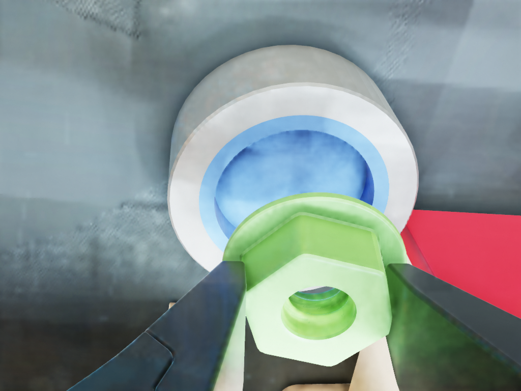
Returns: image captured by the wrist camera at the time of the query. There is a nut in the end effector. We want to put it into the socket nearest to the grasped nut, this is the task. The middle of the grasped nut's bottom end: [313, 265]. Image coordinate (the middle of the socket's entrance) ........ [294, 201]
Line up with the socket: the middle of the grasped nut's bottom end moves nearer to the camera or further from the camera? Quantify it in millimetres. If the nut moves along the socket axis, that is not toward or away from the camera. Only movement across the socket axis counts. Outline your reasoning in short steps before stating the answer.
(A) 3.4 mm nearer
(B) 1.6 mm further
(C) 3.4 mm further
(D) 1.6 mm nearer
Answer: Leading end at [313, 265], socket at [294, 201]
Gap along the axis ≈ 23.9 mm
Pushed straight in, it lands at [296, 195]
Its miss has a component of 5.8 px nearer to the camera
Scale that way ≈ 3.65 px/mm
Offset = 5.8 / 3.65 = 1.6 mm
=> B
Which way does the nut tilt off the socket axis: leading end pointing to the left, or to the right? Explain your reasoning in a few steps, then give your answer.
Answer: Leading end at [313, 265]
10 mm back along its center line: [317, 303]
If it were straight, that would be at [322, 303]
The difference has a component of 4.8 px to the left
At about 5.72 px/mm, that's 4.8 / 5.72 = 0.8 mm
Its tail end leans asin(0.8 / 10) = 5° that way, so its leading end points to the right
=> right
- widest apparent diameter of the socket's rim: 161 px
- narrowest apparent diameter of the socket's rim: 131 px
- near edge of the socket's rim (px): [278, 132]
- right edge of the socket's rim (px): [373, 182]
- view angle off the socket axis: 36°
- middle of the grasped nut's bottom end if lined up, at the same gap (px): [311, 272]
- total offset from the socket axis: 1.7 mm
